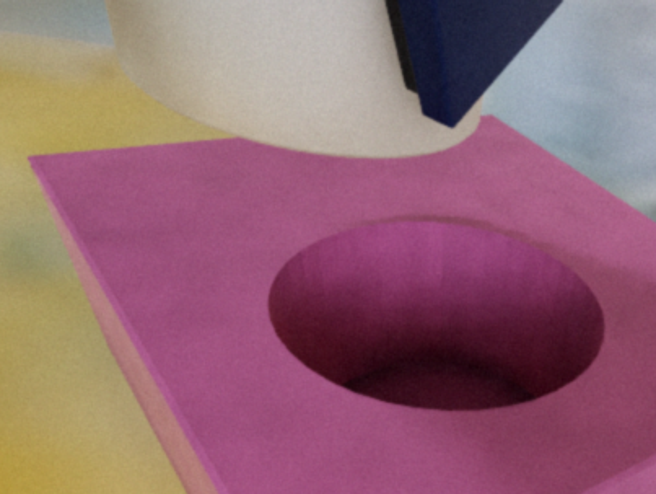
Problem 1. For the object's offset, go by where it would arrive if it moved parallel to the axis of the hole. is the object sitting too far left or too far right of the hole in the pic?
too far left
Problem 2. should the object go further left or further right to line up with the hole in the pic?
further right
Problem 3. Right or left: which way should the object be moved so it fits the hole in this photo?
right
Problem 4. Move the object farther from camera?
No
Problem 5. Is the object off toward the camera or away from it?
away
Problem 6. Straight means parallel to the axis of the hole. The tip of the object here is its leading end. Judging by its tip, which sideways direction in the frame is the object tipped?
Left
